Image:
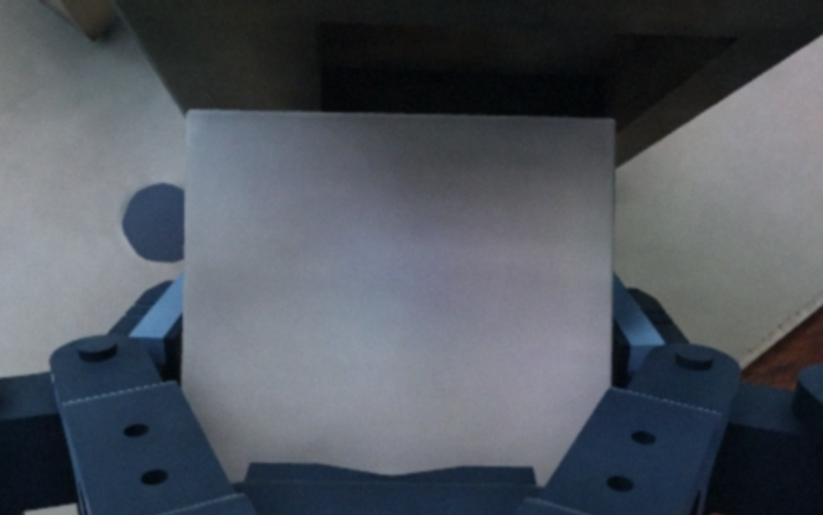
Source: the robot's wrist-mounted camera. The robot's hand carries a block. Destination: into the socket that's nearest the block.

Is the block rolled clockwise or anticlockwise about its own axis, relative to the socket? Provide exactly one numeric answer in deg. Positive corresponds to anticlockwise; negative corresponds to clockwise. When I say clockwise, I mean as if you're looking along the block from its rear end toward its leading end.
5
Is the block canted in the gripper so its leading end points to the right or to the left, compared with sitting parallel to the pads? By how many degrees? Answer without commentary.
0°
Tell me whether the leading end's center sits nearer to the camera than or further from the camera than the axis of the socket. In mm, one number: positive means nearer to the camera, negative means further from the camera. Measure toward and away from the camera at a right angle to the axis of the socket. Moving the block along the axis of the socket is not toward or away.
1.3
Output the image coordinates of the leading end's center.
(403, 159)
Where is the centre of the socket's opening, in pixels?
(492, 96)
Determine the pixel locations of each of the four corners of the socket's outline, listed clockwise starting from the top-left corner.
(315, 21), (741, 37), (604, 143), (322, 136)
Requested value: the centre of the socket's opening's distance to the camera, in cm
15.3 cm
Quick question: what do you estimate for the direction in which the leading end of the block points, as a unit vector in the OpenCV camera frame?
[0.02, -1.00, 0.00]
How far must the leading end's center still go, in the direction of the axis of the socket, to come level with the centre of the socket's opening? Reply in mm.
11.1 mm
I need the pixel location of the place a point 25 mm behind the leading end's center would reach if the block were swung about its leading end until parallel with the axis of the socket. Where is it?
(403, 304)
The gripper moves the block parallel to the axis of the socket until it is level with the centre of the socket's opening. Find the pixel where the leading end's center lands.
(403, 94)
